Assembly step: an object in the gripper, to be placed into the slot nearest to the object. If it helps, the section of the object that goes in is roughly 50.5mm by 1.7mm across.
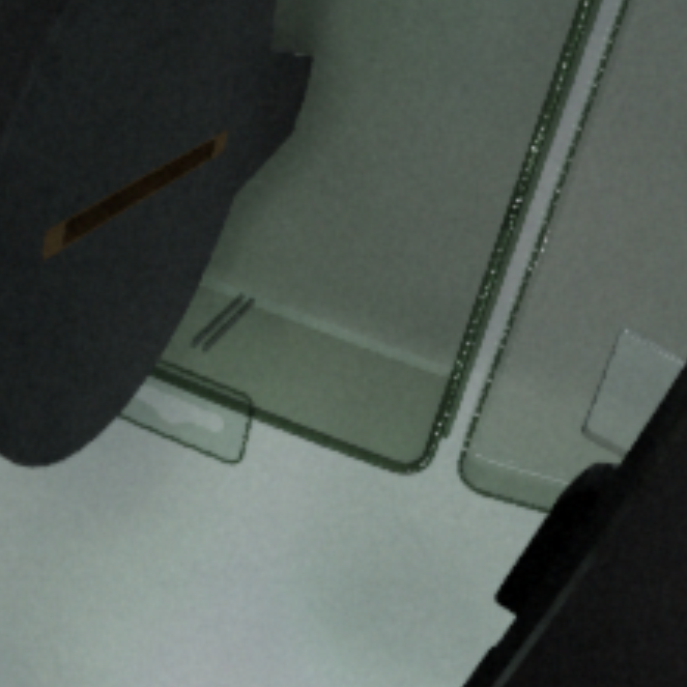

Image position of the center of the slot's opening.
[149, 184]
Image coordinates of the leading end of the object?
[603, 372]
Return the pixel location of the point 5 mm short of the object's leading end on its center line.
[627, 386]
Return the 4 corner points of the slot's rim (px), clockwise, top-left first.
[66, 221], [216, 137], [212, 156], [62, 247]
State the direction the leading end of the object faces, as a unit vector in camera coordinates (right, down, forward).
[-0.87, -0.49, 0.07]
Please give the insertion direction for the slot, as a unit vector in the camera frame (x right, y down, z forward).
[-0.94, -0.34, 0.01]
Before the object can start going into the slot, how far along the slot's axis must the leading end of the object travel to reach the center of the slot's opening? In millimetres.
80.5 mm
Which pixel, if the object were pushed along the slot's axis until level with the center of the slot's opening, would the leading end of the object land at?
[199, 224]
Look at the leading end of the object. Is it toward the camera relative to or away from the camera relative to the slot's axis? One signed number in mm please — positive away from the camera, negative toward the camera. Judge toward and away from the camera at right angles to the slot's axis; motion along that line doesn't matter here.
32.2
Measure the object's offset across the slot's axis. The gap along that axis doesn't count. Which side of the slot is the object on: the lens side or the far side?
the far side
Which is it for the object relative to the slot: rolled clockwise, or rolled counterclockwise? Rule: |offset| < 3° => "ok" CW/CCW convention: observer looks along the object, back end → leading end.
ok
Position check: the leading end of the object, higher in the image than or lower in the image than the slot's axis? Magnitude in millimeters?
Lower, 3.3 mm
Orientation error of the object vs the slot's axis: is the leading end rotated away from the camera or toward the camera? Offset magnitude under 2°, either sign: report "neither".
Away
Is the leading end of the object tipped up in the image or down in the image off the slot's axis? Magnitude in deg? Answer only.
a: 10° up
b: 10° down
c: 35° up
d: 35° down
a
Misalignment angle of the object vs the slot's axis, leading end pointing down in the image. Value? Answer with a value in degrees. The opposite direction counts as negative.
-10
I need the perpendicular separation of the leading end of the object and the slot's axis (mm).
32.3 mm
